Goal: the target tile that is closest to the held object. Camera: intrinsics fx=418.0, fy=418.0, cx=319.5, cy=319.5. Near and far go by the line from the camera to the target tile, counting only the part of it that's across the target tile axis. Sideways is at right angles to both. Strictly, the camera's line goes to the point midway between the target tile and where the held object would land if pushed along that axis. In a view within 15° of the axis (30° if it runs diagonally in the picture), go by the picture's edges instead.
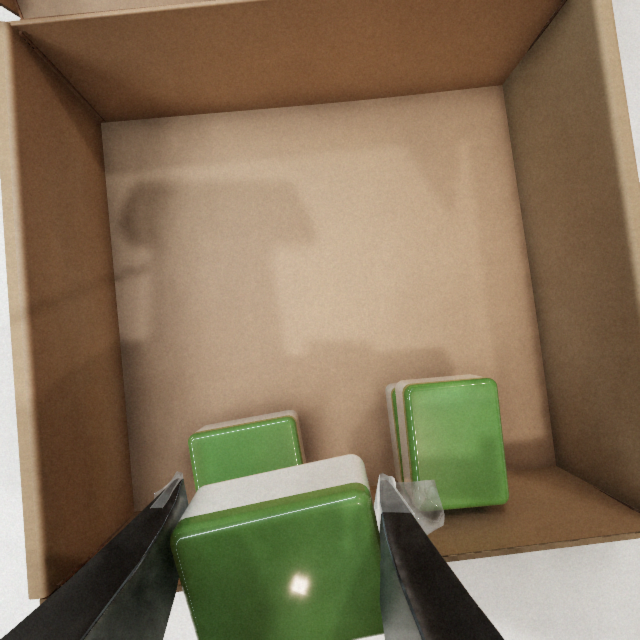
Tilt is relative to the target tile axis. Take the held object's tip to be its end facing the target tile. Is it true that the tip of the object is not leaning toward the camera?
No
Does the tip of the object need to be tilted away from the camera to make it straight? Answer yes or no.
yes
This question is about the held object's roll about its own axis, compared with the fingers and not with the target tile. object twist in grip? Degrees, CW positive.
-12.5°
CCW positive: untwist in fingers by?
-12.5°
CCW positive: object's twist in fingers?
+12.5°
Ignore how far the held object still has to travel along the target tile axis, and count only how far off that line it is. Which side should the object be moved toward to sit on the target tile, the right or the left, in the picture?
left
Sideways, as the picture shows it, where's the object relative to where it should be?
Too far right
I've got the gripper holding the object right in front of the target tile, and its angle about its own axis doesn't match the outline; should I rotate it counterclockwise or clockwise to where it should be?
Rotate it 3.0° clockwise.
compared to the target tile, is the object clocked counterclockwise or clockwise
counterclockwise
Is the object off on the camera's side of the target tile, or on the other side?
the camera's side
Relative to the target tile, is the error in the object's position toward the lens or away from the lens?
Toward the lens
